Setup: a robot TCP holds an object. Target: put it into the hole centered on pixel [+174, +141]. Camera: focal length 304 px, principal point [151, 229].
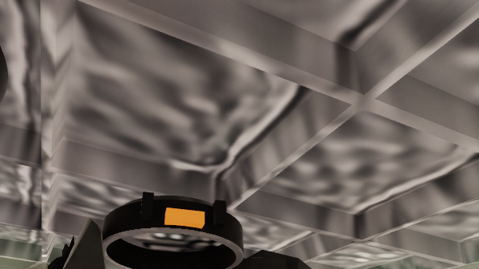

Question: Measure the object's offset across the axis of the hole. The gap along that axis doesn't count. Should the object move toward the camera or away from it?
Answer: toward
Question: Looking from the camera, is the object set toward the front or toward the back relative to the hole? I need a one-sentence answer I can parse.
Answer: It is set toward the back.
